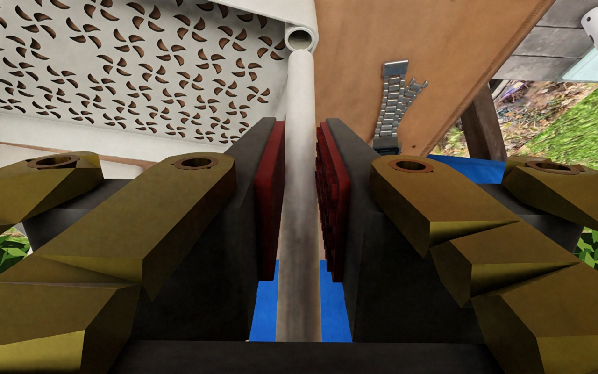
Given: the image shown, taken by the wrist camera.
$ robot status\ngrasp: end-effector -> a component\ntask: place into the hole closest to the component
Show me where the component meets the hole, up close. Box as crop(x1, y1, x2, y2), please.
crop(210, 0, 390, 180)
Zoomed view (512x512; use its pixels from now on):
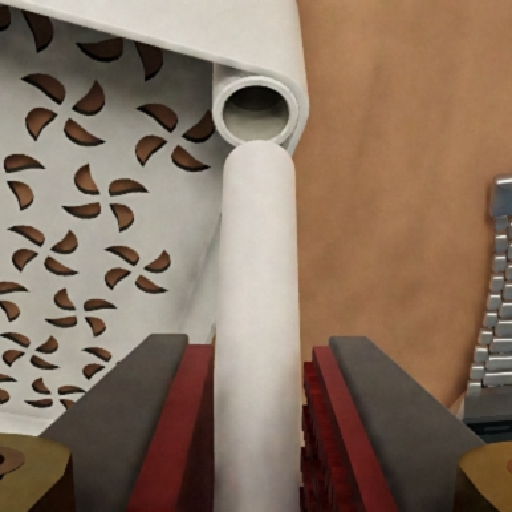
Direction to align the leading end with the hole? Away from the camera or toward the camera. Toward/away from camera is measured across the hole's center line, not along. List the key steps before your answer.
Leading end at (259, 172), hole at (255, 116)
Gap along the axis ≈ 20.4 mm
Pushed straight in, it lands at (257, 89)
Its miss has a component of 27.2 px toward the camera
Scale that way ≈ 4.74 px/mm
Offset = 27.2 / 4.74 = 5.7 mm
Answer: away
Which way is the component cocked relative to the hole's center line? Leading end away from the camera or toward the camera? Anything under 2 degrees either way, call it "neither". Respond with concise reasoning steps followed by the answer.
Leading end at (259, 172)
50 mm back along its center line: (257, 390)
If it were straight, that would be at (263, 423)
The difference has a component of 29.5 px toward the camera
At about 3.92 px/mm, that's 29.5 / 3.92 = 7.5 mm
Its back end leans asin(7.5 / 50) = 9° that way, so its leading end points away from the camera
Answer: away
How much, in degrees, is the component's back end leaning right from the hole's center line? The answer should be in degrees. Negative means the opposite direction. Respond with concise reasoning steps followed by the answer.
Leading end at (259, 172)
50 mm back along its center line: (257, 390)
If it were straight, that would be at (263, 423)
The difference has a component of 6.0 px left
At about 7.04 px/mm, that's 6.0 / 7.04 = 0.9 mm
Its back end leans asin(0.9 / 50) = 1° that way, so its leading end points right
Answer: -1
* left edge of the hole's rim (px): (222, 117)
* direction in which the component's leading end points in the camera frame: [0.01, -0.83, 0.56]
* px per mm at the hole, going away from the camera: 4.6
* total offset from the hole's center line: 5.8 mm
